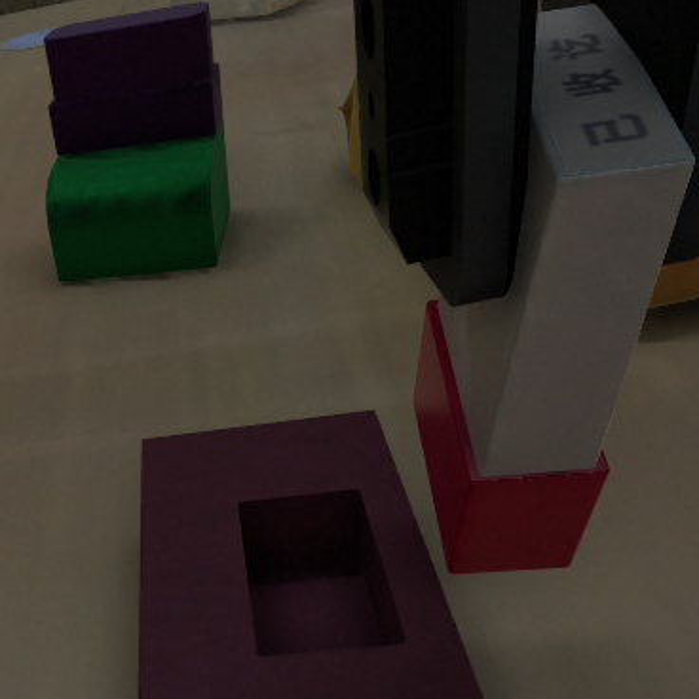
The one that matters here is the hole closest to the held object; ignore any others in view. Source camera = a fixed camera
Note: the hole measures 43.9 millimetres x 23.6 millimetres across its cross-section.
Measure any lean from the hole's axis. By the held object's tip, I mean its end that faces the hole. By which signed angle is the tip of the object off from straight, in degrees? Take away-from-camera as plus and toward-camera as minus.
+15.3°
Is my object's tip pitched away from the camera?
Yes.
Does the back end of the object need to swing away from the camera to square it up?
Yes
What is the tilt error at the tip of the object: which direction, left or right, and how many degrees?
Left, 3.4°
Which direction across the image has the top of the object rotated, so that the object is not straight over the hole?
Right
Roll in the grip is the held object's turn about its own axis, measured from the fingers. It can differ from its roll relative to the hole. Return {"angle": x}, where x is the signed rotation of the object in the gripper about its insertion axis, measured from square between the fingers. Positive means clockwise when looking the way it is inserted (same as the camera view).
{"angle": 5.8}
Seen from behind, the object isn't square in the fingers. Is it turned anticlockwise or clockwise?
clockwise
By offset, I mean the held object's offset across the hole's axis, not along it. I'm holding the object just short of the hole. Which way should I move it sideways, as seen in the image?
Left.
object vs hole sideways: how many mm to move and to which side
27.5 mm, left
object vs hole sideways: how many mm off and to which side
27.5 mm, right
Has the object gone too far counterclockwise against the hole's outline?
No
